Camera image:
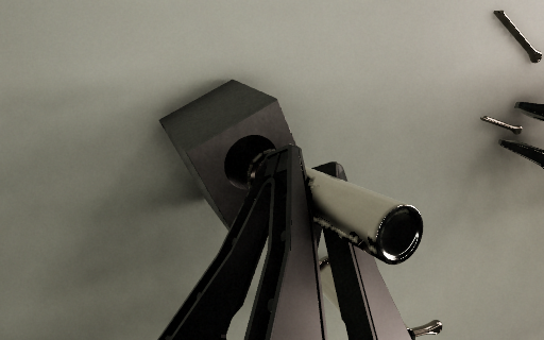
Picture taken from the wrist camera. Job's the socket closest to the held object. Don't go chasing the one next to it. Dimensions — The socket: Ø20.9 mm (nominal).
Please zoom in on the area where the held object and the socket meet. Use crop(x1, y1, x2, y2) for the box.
crop(160, 60, 390, 290)
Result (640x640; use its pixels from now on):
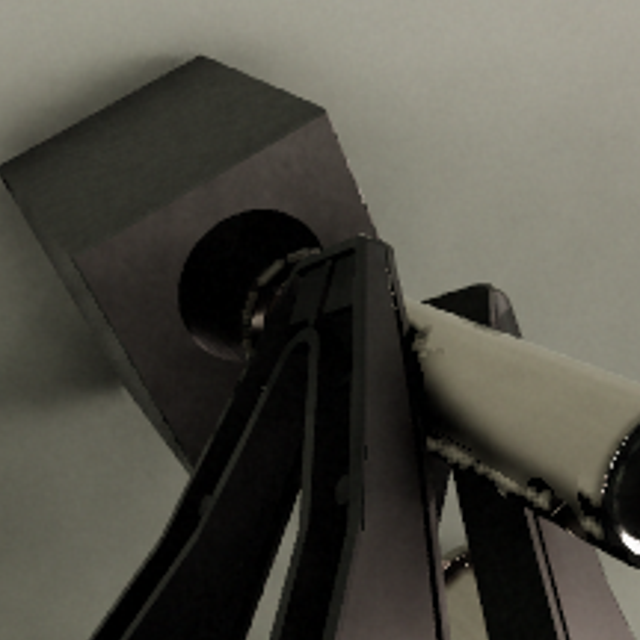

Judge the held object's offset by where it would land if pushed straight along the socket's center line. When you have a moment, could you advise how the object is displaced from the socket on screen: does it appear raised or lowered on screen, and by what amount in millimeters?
Lowered, 2.0 mm

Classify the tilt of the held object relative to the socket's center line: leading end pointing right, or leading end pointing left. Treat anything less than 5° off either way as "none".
none

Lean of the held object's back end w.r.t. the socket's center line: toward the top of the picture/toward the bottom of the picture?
Up
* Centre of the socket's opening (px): (254, 286)
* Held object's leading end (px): (302, 318)
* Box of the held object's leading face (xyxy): [238, 248, 364, 387]
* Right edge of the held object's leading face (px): (364, 306)
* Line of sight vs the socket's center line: 29°
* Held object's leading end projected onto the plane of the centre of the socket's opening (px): (277, 297)
